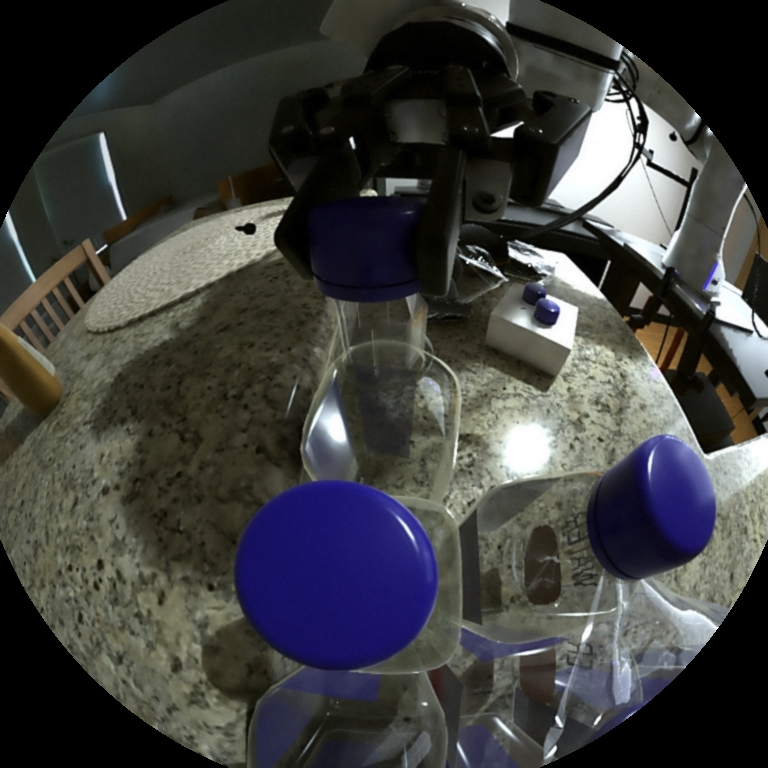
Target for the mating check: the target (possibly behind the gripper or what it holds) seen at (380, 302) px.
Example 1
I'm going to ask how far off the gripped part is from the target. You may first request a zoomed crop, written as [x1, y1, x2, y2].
[260, 190, 460, 390]
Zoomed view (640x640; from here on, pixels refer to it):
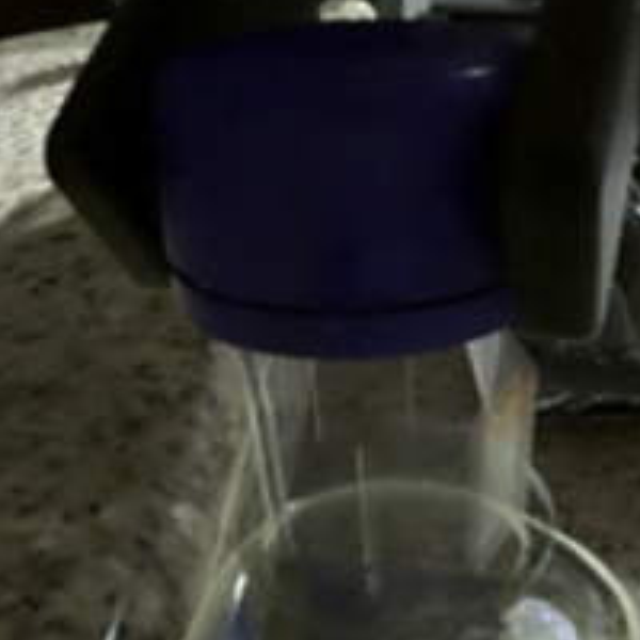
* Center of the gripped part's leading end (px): [359, 272]
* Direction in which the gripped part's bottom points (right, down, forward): [0.02, 0.70, 0.71]
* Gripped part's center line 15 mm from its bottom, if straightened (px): [349, 102]
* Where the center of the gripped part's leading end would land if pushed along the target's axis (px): [364, 344]
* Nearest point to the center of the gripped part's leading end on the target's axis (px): [382, 286]
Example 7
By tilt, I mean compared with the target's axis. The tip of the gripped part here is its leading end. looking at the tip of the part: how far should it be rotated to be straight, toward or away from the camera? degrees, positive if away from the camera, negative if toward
+3°
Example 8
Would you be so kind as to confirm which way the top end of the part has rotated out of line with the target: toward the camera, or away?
Away
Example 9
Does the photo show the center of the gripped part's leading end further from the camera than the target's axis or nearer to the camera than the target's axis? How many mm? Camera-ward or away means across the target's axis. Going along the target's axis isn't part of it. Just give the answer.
3 mm further
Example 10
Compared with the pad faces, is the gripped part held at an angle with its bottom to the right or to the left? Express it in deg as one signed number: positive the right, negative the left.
0
